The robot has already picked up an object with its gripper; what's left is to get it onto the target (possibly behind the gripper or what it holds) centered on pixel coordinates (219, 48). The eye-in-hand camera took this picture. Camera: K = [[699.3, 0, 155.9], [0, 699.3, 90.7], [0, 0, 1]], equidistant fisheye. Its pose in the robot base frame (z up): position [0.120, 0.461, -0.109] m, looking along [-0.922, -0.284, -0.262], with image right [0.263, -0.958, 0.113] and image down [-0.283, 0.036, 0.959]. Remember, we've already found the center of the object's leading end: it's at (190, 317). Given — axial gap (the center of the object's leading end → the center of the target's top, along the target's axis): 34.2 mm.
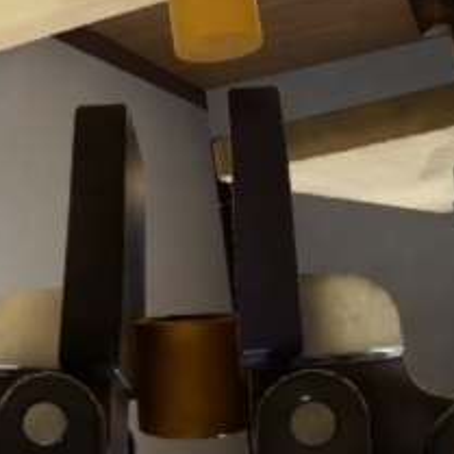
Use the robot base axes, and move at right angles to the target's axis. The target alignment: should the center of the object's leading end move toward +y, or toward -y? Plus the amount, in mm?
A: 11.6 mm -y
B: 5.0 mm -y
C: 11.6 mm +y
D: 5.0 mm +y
B
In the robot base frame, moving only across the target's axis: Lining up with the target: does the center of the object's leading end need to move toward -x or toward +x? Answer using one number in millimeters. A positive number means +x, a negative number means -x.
10.4
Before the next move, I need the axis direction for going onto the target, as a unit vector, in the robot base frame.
[0.00, 0.00, -1.00]
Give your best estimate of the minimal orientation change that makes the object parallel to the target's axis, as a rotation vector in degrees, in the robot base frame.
[4, 1, 0]
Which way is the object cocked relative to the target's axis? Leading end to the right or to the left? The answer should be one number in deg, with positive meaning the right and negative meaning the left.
4
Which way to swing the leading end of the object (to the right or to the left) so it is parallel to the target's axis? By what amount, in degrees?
Left, 4°
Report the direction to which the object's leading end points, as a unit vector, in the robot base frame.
[0.03, -0.06, -1.00]
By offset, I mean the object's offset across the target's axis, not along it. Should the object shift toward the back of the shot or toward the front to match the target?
Toward the front
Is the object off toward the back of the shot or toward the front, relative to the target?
Toward the back
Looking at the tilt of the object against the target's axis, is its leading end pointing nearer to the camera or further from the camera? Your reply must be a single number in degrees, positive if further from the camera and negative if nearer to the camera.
0
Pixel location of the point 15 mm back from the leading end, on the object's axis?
(195, 425)
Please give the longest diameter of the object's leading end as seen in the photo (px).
114 px
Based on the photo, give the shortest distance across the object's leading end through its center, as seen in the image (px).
8 px
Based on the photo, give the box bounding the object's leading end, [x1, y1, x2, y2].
[133, 312, 247, 322]
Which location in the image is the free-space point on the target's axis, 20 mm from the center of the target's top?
(240, 200)
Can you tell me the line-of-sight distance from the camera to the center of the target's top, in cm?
9.2 cm
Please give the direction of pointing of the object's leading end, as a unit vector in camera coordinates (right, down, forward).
[-0.04, -0.97, 0.26]
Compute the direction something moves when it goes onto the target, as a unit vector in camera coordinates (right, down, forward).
[-0.11, -0.96, 0.26]
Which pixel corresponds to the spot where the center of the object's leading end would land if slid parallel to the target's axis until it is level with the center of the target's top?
(161, 73)
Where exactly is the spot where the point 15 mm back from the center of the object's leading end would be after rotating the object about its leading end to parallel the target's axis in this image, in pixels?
(203, 424)
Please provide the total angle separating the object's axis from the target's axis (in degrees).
4°
